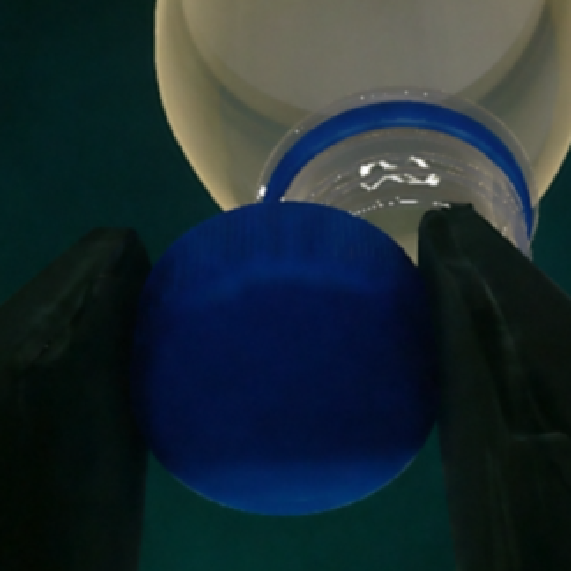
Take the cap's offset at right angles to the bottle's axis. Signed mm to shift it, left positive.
-12.8 mm
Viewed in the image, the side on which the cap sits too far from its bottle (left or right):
Left
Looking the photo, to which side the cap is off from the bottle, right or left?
Left
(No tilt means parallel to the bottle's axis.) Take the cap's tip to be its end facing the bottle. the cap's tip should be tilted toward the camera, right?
yes
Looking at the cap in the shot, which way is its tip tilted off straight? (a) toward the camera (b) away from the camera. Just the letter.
b
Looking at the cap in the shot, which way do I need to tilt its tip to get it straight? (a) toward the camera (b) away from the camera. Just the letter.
a
